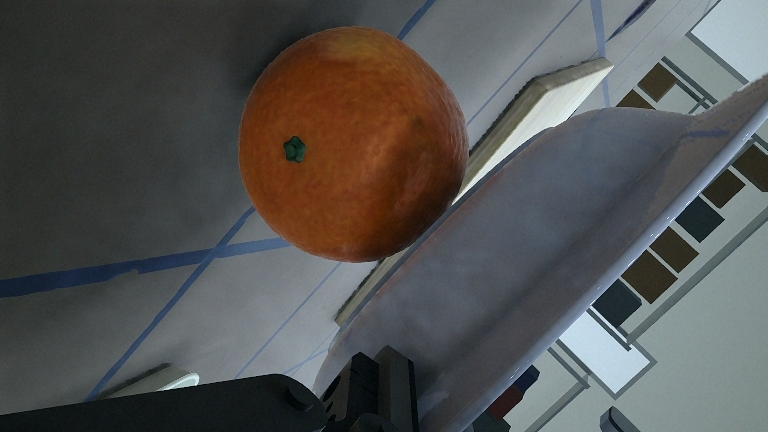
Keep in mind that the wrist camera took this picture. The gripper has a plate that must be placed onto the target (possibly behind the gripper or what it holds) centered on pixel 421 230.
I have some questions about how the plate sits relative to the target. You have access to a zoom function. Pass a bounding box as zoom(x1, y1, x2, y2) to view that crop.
zoom(280, 0, 680, 400)
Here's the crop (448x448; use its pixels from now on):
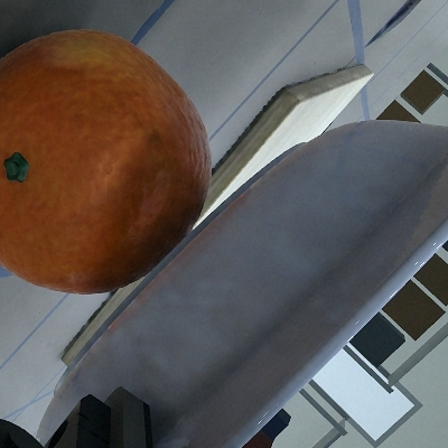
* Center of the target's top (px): (158, 257)
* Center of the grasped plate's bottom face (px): (181, 272)
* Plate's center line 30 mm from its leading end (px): (255, 345)
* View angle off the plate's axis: 84°
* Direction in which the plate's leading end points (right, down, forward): [-0.69, -0.70, 0.18]
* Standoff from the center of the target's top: 8.1 mm
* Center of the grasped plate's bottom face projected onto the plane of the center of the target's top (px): (162, 253)
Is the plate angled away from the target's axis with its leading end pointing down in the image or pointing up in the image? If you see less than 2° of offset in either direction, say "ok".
ok
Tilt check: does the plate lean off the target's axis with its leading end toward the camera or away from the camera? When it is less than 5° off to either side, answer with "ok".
ok
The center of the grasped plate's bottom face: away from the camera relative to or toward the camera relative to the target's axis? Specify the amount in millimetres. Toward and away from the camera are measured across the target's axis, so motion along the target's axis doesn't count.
Unclear from this view: probably between 6.0 mm toward and 5.0 mm away. I'd look again from closer, or from another side.
